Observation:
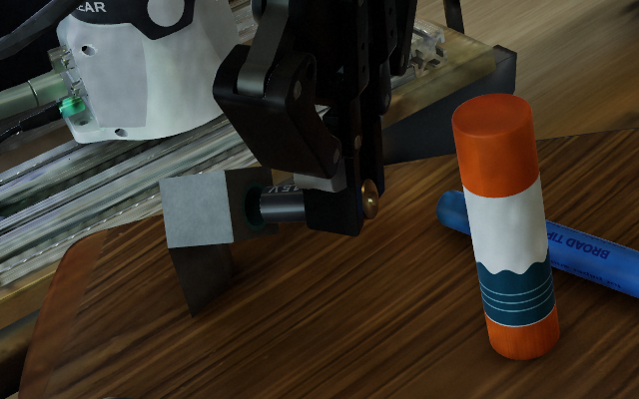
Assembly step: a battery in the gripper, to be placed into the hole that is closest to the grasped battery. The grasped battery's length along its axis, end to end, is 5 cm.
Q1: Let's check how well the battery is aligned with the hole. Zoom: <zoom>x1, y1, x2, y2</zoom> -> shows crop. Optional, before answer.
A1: <zoom>220, 110, 420, 310</zoom>
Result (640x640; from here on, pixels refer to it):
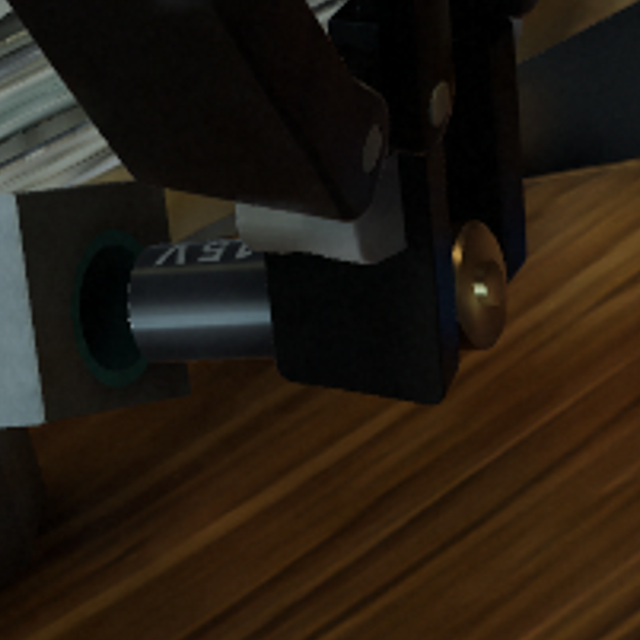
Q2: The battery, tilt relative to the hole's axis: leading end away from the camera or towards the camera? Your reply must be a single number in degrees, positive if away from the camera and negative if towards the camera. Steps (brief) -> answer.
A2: If it were straight, the battery would be seen about 48° from end-on
It's seen about 57° from end-on
Its back end leans 57 - 48 = 9° away from the camera, so its leading end points towards the camera
=> -9
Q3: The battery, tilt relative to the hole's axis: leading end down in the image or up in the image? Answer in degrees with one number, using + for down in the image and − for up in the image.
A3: -2
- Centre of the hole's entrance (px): x=115, y=307
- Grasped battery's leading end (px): x=150, y=303
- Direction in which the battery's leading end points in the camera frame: [-0.86, 0.06, 0.51]
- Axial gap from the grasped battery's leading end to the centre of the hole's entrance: 6.4 mm
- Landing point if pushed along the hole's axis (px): x=113, y=307
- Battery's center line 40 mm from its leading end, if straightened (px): x=396, y=276
